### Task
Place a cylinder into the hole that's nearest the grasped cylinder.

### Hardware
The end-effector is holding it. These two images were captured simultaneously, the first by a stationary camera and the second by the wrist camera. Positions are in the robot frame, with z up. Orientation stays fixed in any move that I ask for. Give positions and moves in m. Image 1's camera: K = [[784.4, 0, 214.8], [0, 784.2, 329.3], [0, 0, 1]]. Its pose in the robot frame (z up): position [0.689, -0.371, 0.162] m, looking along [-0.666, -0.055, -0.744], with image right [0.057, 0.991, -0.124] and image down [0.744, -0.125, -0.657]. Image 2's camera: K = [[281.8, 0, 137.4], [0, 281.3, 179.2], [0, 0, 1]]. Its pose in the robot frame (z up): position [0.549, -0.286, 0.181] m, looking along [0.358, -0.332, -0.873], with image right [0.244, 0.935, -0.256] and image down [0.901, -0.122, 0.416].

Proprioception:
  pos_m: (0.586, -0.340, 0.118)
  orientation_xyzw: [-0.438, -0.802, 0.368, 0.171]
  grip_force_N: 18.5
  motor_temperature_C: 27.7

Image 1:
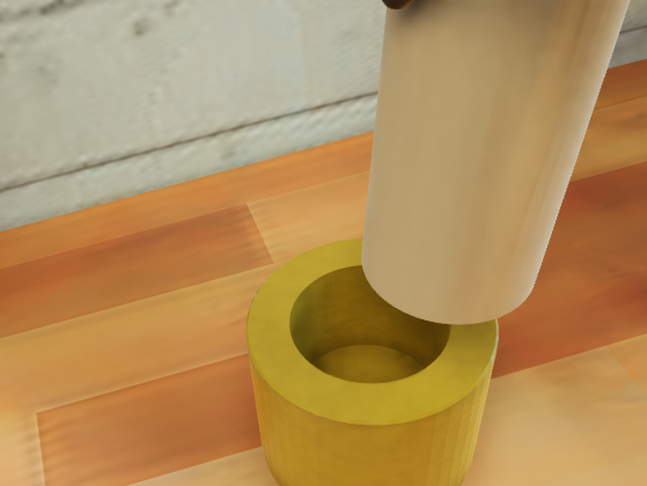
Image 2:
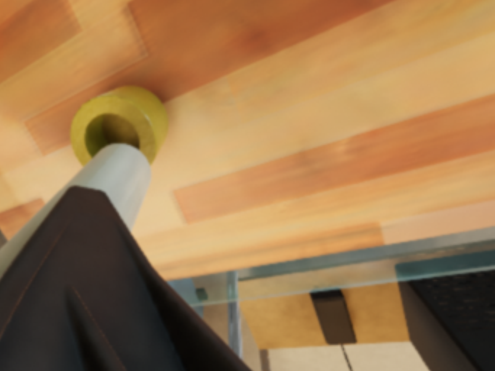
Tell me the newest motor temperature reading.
27.7 C

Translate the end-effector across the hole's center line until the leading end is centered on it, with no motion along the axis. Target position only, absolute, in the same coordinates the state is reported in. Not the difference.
(0.576, -0.351, 0.118)

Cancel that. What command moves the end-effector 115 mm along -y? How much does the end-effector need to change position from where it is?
(0.000, -0.115, 0.000)
